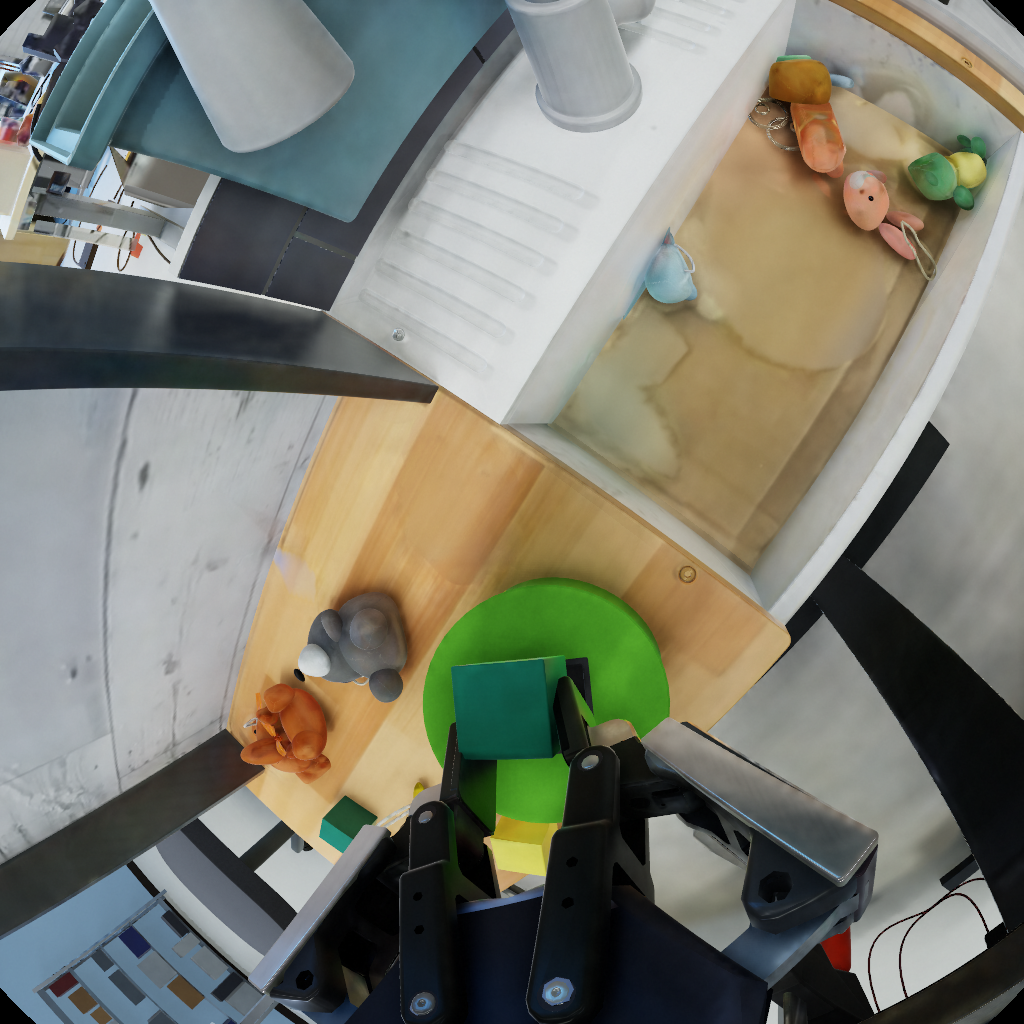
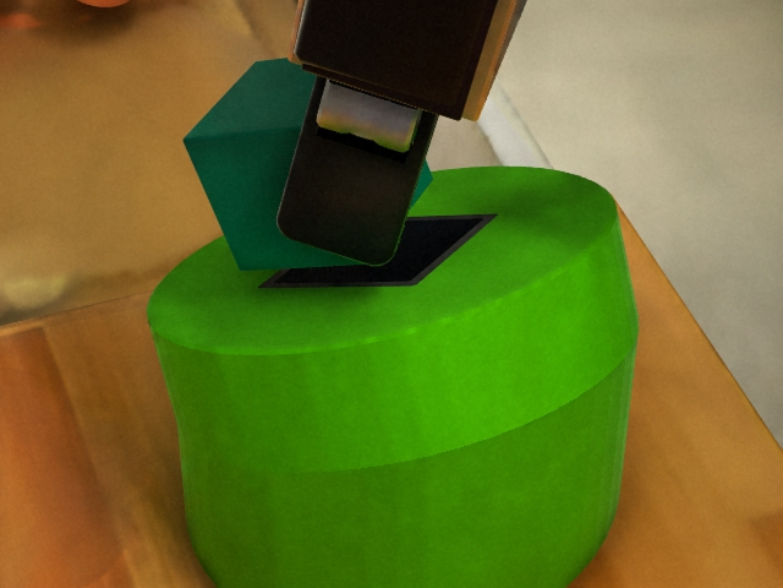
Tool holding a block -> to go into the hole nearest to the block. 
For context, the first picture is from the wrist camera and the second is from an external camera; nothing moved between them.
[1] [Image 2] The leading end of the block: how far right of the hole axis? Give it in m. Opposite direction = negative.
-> -0.0065

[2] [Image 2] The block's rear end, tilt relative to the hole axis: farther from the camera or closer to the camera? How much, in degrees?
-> Closer, 8 degrees

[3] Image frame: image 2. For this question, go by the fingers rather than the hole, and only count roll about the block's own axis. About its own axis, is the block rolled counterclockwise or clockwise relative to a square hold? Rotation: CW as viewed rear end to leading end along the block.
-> Clockwise
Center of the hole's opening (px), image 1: (544, 709)
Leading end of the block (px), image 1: (528, 700)
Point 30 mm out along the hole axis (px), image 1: (538, 724)
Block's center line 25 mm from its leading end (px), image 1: (504, 710)
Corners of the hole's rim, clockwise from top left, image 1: (498, 671), (582, 663), (590, 744), (506, 751)
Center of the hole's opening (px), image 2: (379, 250)
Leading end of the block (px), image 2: (337, 225)
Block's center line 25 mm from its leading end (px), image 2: (290, 111)
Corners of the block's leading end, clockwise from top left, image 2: (308, 189), (435, 179), (369, 265), (238, 272)
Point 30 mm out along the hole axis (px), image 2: (343, 100)
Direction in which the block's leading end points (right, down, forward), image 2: [0.33, 0.82, 0.46]
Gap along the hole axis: 0.0071 m
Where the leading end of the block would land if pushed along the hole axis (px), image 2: (346, 260)
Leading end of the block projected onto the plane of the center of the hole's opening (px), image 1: (530, 697)
